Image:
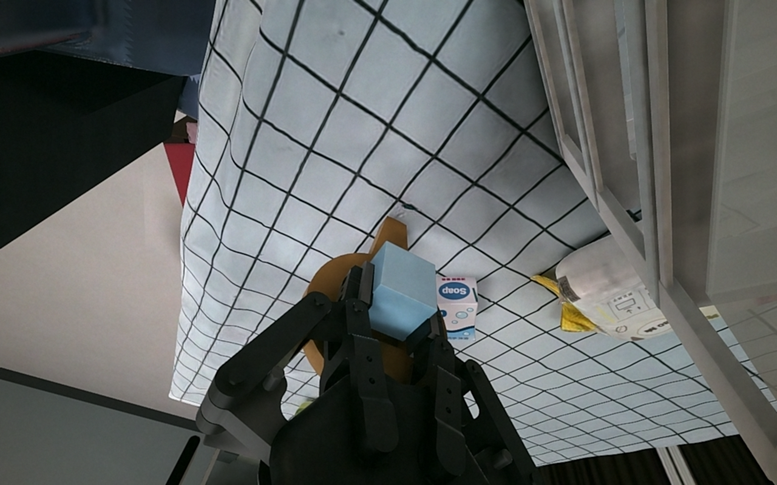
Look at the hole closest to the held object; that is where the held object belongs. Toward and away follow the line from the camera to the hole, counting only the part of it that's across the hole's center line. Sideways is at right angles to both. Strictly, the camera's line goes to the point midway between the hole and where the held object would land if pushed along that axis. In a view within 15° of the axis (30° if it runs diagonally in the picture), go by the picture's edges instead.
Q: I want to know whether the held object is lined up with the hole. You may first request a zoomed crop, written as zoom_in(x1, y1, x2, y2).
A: zoom_in(310, 230, 470, 390)
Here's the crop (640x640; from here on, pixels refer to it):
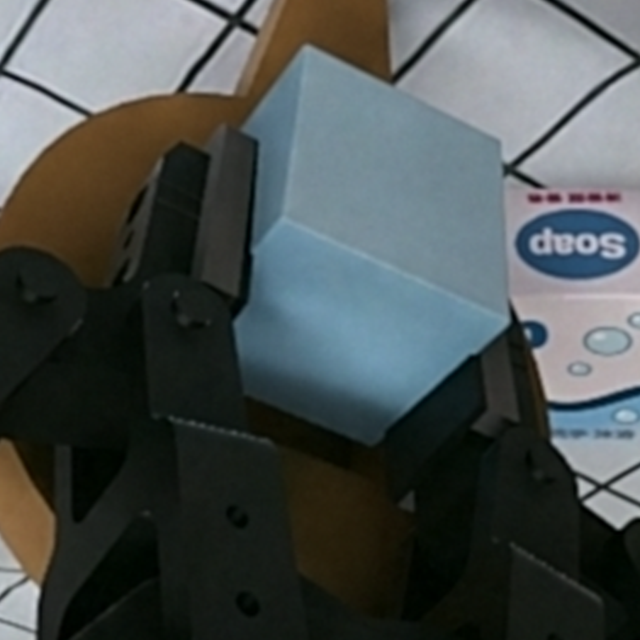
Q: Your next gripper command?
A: Tilt the held object's back end 3 deg toward the viewer, pivoting on its leading end. Move the held object 0.43 cm to the right. Then guide it straight in.
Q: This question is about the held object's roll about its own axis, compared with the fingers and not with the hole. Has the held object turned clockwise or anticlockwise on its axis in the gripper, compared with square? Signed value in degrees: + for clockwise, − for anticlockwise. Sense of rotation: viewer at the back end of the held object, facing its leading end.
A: -1
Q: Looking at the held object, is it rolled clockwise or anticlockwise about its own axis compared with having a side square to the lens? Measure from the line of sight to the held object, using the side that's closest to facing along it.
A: anticlockwise
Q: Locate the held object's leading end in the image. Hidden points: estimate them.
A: (281, 309)
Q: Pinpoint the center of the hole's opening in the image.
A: (292, 338)
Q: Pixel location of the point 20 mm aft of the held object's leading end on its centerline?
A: (347, 236)
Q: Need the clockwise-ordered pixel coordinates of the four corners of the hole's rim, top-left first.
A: (209, 206), (399, 288), (384, 485), (164, 399)
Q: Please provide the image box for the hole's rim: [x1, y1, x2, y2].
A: [164, 206, 399, 485]
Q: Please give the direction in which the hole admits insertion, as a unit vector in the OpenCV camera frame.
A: [-0.47, 0.63, 0.62]
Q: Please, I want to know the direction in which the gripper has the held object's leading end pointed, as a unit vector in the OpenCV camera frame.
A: [-0.50, 0.65, 0.58]
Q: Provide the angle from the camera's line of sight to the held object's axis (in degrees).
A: 45
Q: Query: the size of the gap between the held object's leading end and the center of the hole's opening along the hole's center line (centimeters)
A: 0.33
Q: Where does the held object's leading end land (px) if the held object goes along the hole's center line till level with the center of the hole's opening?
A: (272, 320)
